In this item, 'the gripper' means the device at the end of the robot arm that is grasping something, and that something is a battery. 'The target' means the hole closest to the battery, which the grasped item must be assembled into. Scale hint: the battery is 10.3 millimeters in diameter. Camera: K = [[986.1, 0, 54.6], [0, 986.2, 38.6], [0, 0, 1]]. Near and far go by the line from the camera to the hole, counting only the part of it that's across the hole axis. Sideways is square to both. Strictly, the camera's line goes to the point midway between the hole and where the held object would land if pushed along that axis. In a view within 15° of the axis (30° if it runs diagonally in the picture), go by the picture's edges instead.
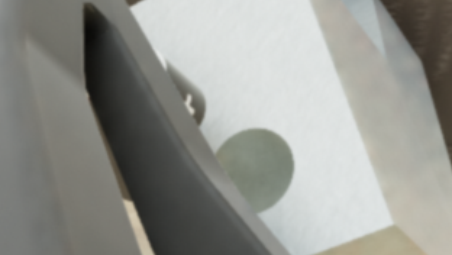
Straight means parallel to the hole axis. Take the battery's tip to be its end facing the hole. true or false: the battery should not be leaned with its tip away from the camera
false

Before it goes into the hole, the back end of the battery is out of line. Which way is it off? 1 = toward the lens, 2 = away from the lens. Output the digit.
2

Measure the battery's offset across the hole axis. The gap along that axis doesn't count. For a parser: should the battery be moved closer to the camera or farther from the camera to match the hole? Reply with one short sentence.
It should be moved closer to the camera.
